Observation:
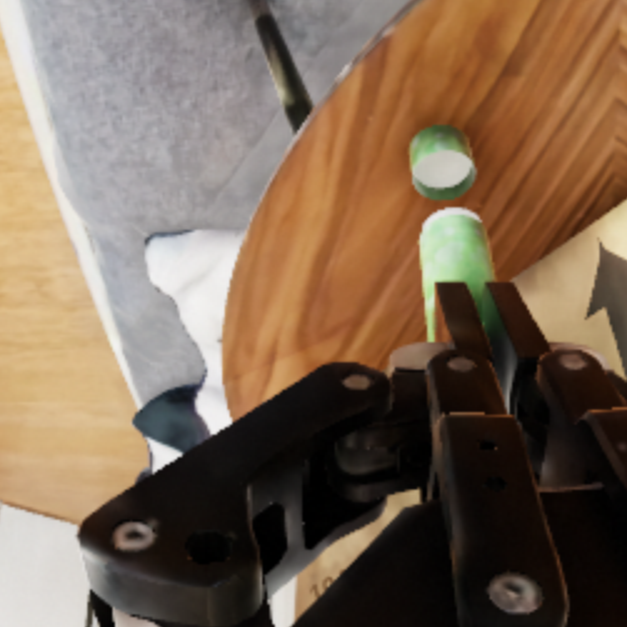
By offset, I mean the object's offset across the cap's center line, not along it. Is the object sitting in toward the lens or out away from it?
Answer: out
